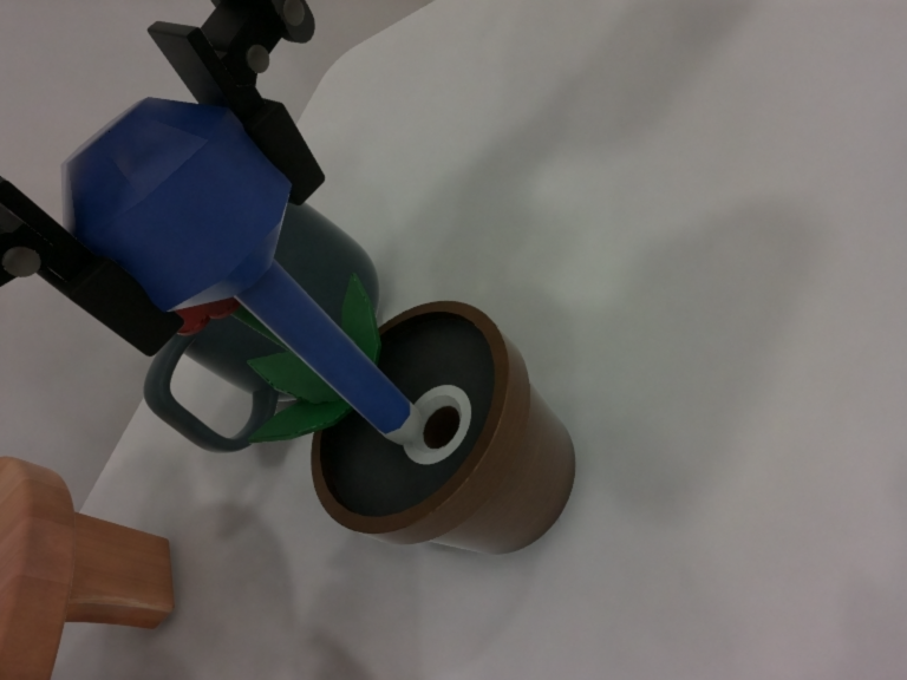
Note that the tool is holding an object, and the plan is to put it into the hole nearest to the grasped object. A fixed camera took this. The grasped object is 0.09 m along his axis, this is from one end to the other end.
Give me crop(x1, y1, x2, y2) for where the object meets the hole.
crop(310, 310, 500, 500)
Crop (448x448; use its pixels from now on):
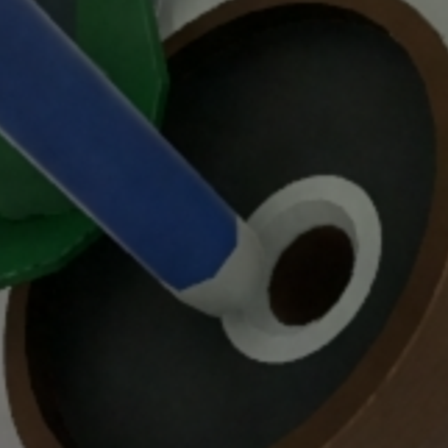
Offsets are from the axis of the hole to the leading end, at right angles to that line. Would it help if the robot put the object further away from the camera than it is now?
No
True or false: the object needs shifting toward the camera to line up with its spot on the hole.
True
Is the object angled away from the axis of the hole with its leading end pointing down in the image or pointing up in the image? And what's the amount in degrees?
down, 9°
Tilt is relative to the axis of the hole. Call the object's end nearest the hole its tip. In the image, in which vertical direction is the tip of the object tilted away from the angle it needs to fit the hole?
Down
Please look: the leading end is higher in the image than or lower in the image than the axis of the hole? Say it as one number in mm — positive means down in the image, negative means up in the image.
5.2
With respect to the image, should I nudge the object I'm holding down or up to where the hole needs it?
up
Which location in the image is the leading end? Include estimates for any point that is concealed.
(232, 281)
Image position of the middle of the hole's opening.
(297, 265)
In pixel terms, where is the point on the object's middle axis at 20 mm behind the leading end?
(126, 176)
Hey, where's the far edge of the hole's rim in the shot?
(257, 241)
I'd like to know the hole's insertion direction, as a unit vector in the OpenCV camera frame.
[0.57, 0.49, 0.66]
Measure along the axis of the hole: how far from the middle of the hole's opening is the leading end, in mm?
3.7 mm
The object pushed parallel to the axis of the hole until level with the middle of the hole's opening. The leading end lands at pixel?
(253, 294)
